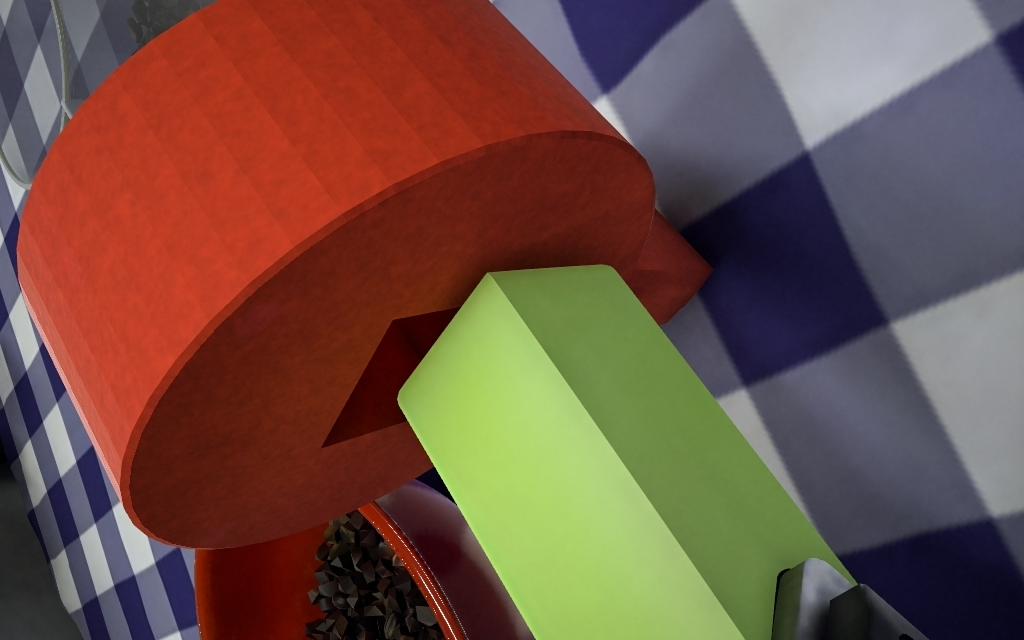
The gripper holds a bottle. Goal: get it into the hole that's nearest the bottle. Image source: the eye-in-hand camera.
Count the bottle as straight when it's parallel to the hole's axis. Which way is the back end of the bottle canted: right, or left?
It's canted left.

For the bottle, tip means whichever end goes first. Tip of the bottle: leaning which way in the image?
Right

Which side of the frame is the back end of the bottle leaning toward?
Left

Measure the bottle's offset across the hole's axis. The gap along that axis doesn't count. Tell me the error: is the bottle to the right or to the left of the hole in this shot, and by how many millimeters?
To the right, 15 millimeters

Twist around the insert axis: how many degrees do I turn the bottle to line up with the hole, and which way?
3°, counterclockwise
